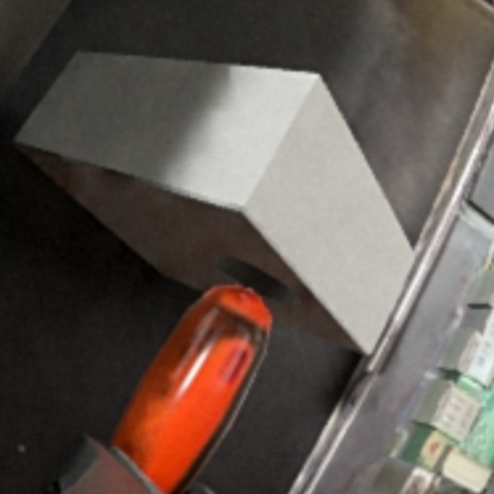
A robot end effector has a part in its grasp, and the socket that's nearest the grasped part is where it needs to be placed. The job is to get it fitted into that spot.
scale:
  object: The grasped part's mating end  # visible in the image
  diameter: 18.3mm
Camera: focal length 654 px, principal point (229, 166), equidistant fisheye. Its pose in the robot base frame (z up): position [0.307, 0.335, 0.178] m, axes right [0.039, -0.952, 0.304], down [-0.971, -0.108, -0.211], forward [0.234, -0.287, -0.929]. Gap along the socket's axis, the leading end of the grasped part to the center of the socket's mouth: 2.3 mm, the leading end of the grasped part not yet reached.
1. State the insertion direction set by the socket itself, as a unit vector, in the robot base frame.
[0.88, -0.47, 0.00]

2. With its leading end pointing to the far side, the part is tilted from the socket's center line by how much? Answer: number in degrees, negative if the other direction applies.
0

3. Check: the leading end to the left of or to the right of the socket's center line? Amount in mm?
0.1 mm left

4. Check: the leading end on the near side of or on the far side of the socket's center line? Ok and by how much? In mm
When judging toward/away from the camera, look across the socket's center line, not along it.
Hard to tell from this view: probably between 5.0 mm to the near side and 5.0 mm to the far side. A closer look or another angle would help.

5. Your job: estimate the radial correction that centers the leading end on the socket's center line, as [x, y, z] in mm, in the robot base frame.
[0.2, 0.4, 2.1]
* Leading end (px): (248, 291)
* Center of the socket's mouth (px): (255, 280)
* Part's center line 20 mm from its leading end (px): (199, 379)
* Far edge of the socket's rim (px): (250, 289)
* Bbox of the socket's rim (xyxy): [211, 253, 301, 305]
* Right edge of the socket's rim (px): (300, 304)
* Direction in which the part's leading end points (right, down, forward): [0.48, -0.81, 0.33]
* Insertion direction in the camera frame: [0.48, -0.81, 0.34]
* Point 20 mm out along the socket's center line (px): (206, 368)
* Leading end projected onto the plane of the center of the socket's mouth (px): (254, 281)
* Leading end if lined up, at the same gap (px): (250, 290)
